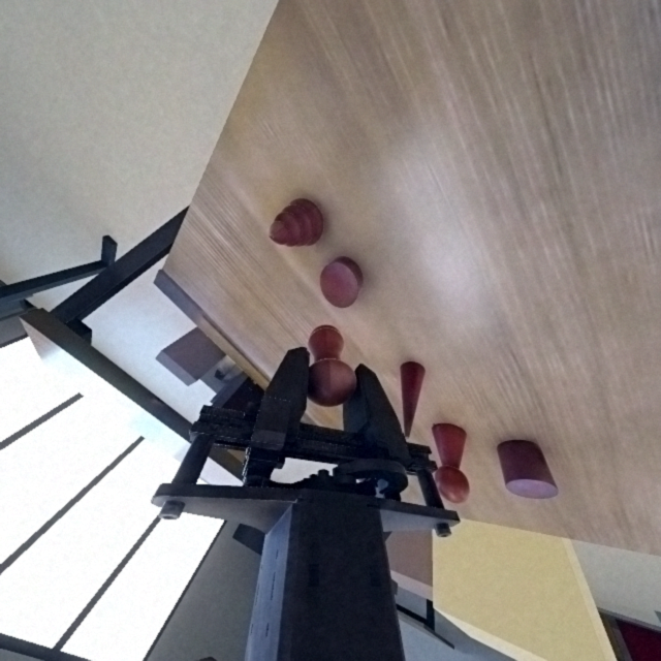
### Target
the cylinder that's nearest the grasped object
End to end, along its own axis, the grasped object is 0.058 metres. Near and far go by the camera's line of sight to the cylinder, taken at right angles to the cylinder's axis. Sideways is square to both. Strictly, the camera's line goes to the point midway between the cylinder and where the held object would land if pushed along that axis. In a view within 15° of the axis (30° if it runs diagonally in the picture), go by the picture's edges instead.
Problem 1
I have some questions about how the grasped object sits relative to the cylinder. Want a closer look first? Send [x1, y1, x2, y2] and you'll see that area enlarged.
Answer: [230, 250, 430, 450]
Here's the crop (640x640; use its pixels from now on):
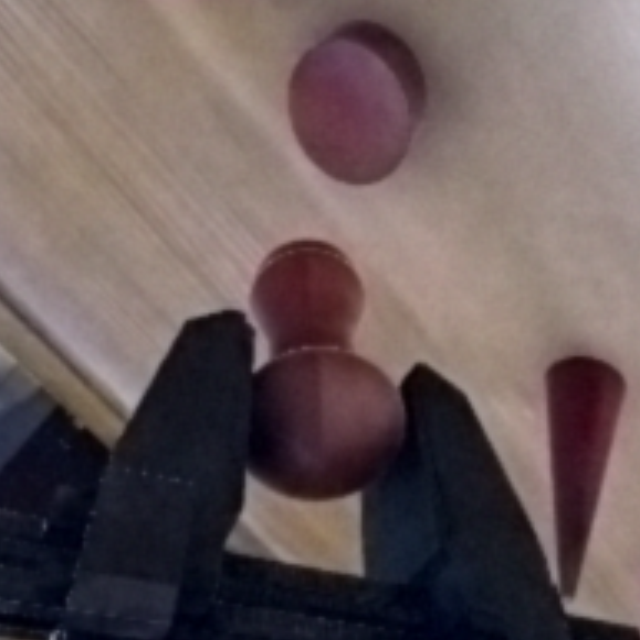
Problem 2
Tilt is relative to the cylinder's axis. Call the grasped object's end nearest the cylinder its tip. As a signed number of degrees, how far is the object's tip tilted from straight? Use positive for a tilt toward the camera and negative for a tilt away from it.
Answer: -20°
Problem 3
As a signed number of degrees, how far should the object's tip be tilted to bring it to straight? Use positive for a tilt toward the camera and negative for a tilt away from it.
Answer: +20°
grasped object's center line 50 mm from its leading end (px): (321,441)
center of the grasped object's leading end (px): (305,282)
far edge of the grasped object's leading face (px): (283,321)
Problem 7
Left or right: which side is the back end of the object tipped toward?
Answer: Right
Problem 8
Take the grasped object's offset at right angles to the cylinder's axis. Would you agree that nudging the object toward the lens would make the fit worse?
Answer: No
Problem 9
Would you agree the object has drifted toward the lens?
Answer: No
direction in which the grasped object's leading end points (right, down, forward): [-0.07, -0.48, 0.88]
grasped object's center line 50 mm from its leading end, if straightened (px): (196,457)
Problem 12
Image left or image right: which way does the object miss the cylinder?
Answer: Image right
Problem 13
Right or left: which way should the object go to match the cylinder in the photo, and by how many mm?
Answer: Left, 14.9 mm
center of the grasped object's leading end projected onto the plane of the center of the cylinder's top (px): (366,185)
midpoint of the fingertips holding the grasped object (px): (312,378)
